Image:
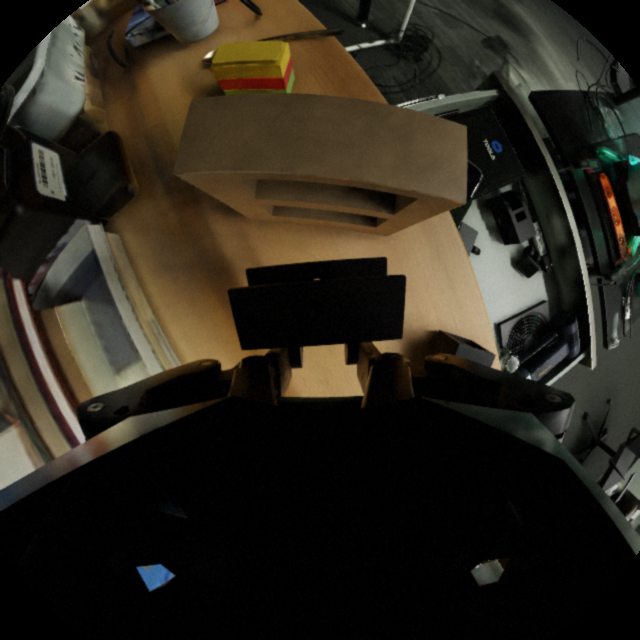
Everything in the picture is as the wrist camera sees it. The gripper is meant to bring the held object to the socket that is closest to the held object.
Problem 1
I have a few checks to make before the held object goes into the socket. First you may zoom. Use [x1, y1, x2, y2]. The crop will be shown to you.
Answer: [240, 110, 570, 440]
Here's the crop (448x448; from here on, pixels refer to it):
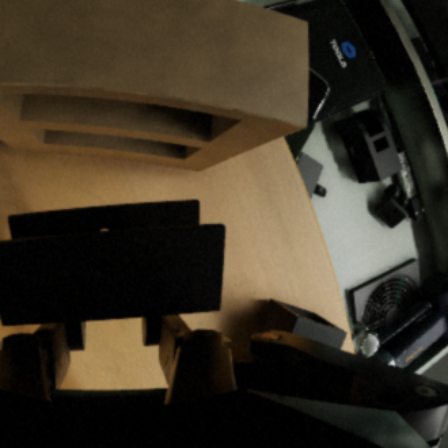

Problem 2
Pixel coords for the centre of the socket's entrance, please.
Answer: [115, 115]

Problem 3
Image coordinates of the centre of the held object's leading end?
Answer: [102, 217]

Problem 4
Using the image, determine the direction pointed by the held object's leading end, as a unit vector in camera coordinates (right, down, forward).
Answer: [-0.08, -0.89, -0.44]

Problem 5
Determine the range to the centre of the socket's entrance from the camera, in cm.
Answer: 13.5 cm

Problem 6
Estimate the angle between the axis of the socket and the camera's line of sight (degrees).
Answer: 75.2°

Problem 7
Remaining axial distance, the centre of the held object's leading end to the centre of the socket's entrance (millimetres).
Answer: 37.0 mm

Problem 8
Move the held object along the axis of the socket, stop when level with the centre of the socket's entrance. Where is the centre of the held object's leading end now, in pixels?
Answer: [114, 113]

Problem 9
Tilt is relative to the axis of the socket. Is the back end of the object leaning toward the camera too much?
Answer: No

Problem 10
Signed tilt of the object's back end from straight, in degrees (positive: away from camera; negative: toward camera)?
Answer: +14.7°

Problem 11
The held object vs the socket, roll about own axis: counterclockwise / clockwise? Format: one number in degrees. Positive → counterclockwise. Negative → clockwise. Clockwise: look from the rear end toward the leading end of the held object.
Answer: -1.4

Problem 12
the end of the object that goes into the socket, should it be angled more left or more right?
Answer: right

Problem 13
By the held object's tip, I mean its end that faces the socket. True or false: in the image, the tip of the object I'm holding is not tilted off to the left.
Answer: False

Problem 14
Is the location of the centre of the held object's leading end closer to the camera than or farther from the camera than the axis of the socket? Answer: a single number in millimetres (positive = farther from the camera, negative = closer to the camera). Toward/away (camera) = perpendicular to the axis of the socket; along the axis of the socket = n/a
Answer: -2.8
